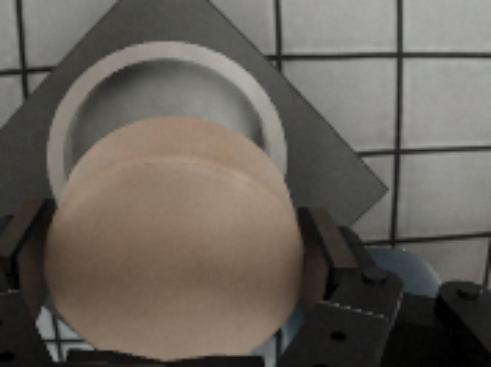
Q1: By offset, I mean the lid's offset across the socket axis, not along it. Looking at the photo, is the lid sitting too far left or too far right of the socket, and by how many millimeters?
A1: Too far right, 4.6 mm
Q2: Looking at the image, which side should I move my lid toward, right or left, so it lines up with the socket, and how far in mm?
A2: Left, 4.6 mm
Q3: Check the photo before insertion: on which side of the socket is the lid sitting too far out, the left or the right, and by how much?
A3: The right, 4.6 mm
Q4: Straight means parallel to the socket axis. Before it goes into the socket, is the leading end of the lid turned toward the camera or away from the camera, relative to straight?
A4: toward
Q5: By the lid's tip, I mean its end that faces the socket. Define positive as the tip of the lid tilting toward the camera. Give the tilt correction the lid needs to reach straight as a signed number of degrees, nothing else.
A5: -11
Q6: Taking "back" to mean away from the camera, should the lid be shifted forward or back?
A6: forward
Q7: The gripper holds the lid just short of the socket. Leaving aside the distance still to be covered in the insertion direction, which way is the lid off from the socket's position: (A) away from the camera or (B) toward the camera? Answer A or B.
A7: A
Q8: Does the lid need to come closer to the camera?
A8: Yes.
